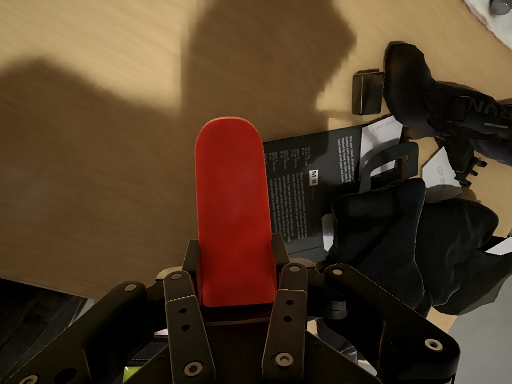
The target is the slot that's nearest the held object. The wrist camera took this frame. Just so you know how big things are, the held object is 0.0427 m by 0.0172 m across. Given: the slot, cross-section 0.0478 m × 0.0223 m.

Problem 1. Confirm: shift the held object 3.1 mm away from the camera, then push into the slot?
No. That move goes the wrong way. Twist the held object 18° counterclockwise, as seen from its back end. Move the held object 3.1 mm towards the camera. Then slide it straight in.
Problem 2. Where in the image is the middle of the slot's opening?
(240, 306)
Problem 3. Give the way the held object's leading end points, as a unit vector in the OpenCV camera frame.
[0.04, 0.95, 0.32]
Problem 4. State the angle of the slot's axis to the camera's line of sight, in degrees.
53
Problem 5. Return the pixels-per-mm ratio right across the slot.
1.7
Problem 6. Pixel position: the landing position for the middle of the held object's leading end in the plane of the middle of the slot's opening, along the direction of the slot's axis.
(239, 303)
